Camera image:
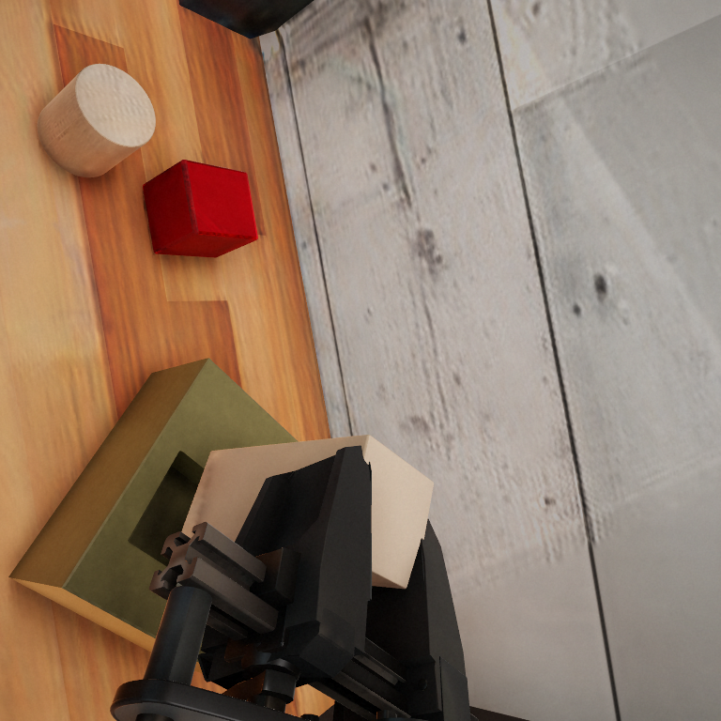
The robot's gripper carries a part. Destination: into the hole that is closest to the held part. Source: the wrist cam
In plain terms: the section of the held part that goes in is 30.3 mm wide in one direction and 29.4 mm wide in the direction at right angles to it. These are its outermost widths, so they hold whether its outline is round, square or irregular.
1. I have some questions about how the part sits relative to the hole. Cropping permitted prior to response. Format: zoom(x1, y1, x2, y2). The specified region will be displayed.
zoom(80, 321, 480, 721)
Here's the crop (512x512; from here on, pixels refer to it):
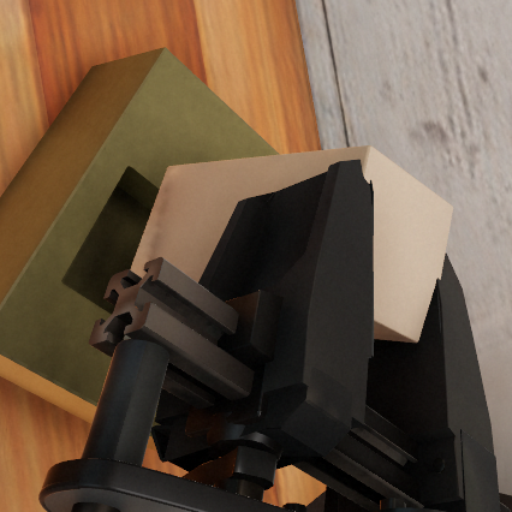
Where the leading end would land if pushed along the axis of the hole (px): [158, 246]
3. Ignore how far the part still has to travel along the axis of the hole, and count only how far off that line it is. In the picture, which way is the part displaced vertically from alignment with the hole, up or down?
Up
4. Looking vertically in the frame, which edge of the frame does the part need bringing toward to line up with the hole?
The bottom edge
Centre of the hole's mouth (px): [143, 254]
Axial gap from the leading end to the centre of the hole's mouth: 14.1 mm
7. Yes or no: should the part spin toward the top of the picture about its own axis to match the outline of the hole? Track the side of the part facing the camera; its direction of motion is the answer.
Yes
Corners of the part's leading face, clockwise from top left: [167, 165], [254, 214], [218, 327], [119, 286]
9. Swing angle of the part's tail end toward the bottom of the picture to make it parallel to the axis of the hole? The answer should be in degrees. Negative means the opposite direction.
0
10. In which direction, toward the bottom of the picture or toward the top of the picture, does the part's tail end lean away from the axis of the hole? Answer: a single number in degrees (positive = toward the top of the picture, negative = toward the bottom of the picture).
0
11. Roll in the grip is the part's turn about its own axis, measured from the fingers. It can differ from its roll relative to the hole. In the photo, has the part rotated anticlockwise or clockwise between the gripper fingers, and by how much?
It has rotated 9° anticlockwise between the fingers.
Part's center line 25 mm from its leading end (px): [262, 247]
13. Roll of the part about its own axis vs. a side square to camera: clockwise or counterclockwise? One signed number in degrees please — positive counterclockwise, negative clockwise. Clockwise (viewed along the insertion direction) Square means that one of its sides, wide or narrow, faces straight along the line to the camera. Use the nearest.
-21
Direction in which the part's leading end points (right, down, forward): [-0.76, 0.16, 0.63]
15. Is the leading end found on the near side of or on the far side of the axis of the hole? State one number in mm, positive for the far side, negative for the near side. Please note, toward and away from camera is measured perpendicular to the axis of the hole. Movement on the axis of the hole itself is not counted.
4.2
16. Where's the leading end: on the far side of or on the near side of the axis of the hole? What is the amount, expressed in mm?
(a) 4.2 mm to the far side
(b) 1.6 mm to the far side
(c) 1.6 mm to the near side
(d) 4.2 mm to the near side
a
